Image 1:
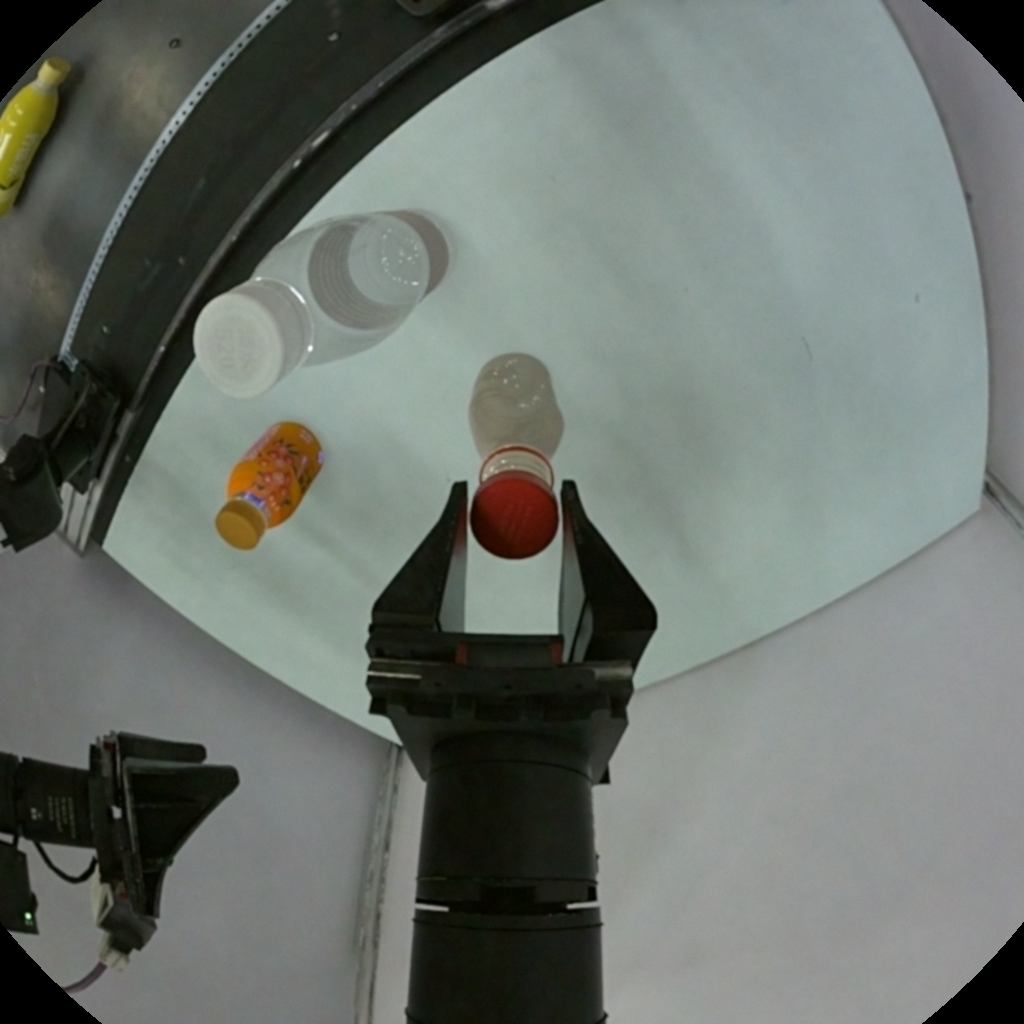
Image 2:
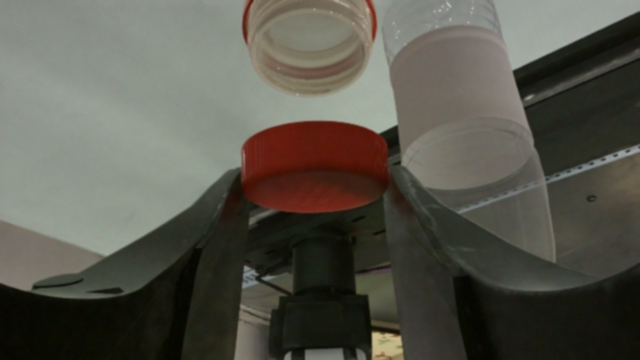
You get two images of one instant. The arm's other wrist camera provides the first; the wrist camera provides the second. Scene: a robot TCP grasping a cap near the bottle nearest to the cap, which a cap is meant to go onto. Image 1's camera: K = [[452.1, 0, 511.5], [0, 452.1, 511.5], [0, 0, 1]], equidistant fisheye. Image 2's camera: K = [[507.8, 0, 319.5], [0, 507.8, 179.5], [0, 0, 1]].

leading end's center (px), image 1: (514, 510)
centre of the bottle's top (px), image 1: (516, 493)
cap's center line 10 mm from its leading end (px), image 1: (514, 520)
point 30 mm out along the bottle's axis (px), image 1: (515, 532)
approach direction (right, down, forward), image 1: [0.02, -0.63, 0.78]
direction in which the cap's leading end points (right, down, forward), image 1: [0.03, -0.43, 0.90]
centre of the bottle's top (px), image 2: (310, 57)
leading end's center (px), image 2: (314, 152)
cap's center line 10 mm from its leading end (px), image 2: (315, 186)
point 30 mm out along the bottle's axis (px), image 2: (311, 140)
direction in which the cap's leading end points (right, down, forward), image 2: [-0.03, -0.94, 0.34]
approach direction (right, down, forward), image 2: [-0.02, -0.84, 0.55]
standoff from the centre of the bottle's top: 2.6 cm
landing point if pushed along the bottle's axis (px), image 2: (312, 82)
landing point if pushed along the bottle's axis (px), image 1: (515, 477)
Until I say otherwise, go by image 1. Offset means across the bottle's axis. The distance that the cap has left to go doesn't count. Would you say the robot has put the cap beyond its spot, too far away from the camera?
No
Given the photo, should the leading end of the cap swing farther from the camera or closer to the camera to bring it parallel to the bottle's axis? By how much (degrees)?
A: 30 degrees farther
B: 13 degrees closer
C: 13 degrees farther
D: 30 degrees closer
B
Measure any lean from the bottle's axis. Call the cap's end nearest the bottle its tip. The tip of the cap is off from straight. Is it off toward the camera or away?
away
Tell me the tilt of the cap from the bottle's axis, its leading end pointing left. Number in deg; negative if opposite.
-1
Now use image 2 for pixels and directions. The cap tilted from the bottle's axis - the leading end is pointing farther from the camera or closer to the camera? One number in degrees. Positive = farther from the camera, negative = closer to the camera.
-13
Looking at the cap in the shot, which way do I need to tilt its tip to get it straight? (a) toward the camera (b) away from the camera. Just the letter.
b
